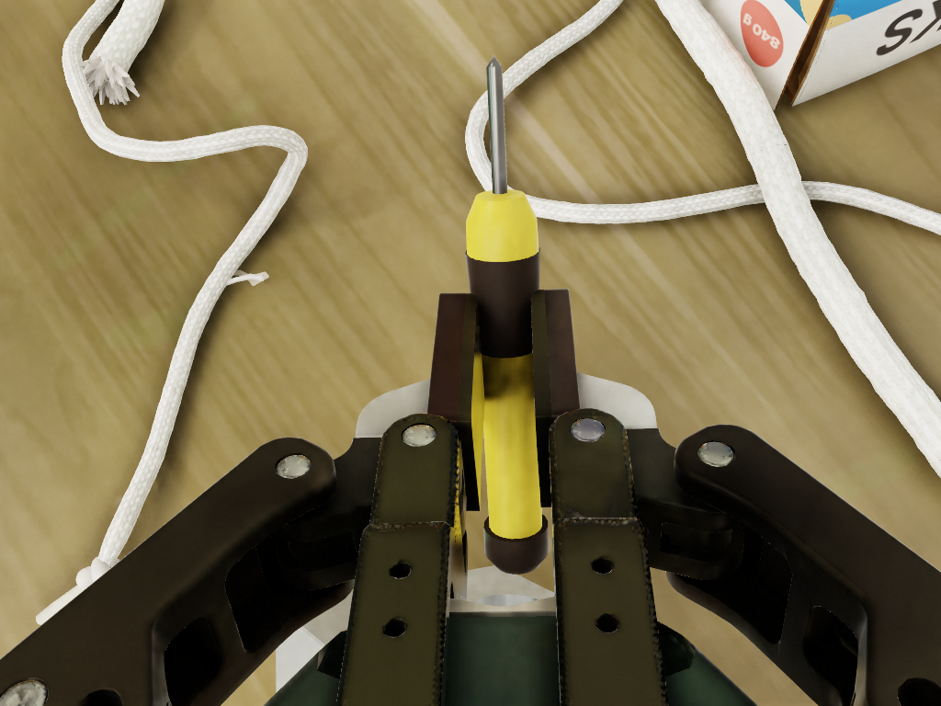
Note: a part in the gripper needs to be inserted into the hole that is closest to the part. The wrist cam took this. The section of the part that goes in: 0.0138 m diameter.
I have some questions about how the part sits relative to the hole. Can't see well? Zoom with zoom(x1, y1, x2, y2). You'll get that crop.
zoom(320, 296, 730, 706)
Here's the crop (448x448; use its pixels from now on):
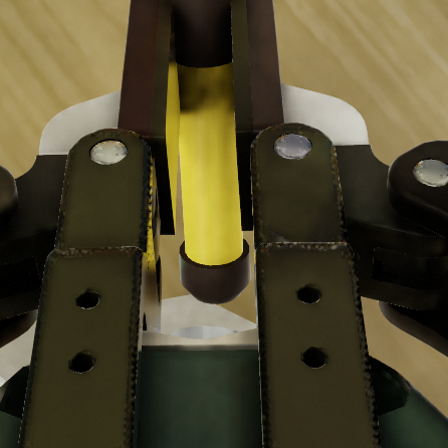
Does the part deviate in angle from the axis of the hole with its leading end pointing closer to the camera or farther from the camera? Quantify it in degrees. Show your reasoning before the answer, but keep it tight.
If it were straight, the part would be seen about 73° from end-on
It's seen about 56° from end-on
Its back end leans 73 - 56 = 17° closer to the camera, so its leading end points farther from the camera
=> Farther, 17°
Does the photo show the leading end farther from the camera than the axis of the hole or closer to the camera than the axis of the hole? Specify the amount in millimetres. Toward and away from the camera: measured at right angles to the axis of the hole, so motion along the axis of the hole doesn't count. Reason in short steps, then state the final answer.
Leading end at [216, 289], hole at [207, 339]
Gap along the axis ≈ 9.3 mm
Pushed straight in, it lands at [215, 335]
Its miss has a component of 3.8 px farther from the camera
Scale that way ≈ 1.78 px/mm
Offset = 3.8 / 1.78 = 2.1 mm
=> Farther, 2.1 mm
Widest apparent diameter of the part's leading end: 61 px
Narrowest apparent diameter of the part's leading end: 35 px
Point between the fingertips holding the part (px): [204, 42]
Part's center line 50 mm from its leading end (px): [204, 52]
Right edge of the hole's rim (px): [246, 340]
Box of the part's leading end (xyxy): [185, 272, 246, 307]
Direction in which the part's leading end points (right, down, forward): [0.06, 0.92, 0.38]
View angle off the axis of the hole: 70°
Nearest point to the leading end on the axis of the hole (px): [208, 292]
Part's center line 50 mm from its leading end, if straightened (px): [220, 34]
